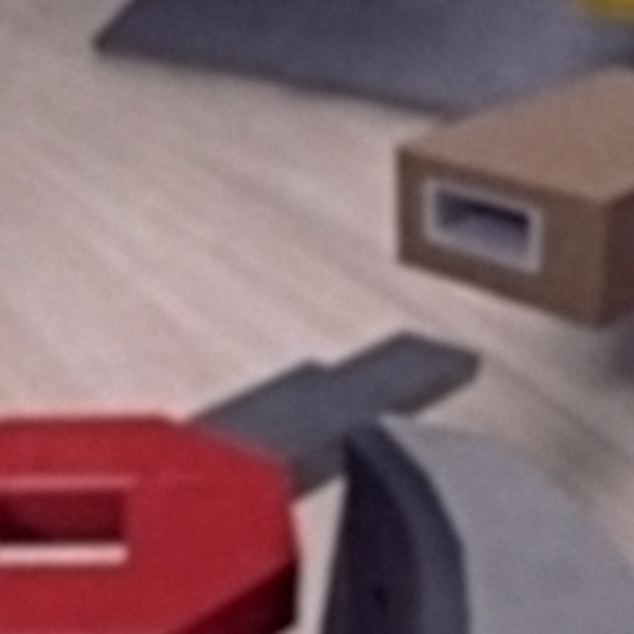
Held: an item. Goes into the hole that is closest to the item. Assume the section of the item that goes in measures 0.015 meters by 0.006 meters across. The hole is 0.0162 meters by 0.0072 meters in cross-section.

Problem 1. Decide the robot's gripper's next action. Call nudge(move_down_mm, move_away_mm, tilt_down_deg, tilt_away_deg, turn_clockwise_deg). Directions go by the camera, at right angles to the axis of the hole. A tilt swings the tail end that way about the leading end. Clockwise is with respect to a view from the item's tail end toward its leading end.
nudge(-12.5, -6.3, 0, 8, 0)
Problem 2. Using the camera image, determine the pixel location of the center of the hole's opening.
[480, 224]
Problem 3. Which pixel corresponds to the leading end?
[450, 348]
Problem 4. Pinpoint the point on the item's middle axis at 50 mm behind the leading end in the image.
[179, 491]
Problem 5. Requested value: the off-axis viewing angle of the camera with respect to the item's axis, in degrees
38°
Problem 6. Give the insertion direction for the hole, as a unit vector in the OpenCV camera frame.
[0.81, -0.34, 0.48]
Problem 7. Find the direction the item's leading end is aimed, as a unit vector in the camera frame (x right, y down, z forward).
[0.74, -0.30, 0.59]
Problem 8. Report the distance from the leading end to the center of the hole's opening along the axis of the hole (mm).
8.3 mm
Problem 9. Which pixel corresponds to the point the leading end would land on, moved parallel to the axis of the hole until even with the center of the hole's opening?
[490, 327]
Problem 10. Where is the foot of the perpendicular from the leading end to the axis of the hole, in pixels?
[439, 242]
